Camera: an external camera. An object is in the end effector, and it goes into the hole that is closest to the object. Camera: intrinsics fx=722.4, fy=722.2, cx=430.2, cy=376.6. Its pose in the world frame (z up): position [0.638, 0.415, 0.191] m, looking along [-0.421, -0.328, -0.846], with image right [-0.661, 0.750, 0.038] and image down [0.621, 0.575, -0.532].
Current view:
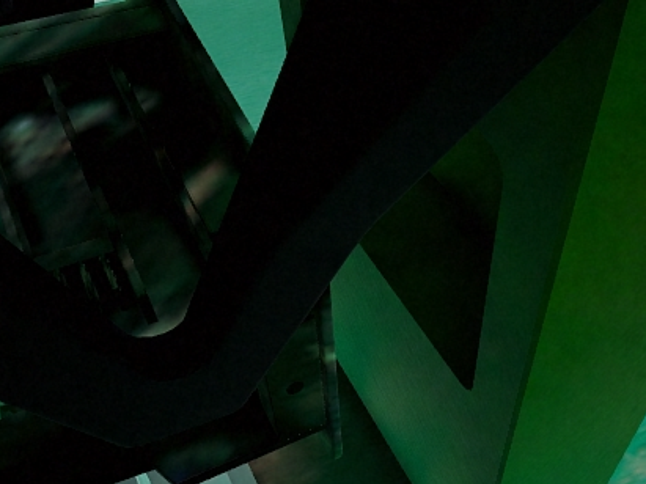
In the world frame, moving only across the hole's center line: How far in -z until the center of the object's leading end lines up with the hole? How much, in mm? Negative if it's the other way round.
2.3

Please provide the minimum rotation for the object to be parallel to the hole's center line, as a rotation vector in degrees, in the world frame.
[1, 2, 1]
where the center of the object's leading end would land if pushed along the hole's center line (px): (399, 183)

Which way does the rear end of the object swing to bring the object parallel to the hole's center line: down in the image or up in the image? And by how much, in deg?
down, 1.8 degrees

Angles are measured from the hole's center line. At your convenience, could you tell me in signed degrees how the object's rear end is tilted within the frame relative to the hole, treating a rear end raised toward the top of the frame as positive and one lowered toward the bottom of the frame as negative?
+1.8°

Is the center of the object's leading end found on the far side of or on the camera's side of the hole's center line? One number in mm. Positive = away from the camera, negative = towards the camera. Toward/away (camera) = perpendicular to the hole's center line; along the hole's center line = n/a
-4.8
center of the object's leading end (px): (256, 235)

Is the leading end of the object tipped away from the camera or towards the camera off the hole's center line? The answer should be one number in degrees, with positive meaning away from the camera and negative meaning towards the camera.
1.0

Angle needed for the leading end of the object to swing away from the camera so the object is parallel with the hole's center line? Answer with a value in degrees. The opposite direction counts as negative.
-1.0

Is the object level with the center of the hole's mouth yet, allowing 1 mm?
no

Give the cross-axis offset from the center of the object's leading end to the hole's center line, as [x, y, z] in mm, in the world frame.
[-1.5, -4.3, -2.3]
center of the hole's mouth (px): (386, 177)

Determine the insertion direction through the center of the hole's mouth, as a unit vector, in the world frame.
[-0.95, 0.32, 0.00]
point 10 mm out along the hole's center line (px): (333, 196)
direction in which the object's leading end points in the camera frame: [0.87, -0.37, 0.32]
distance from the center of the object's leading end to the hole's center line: 5.1 mm
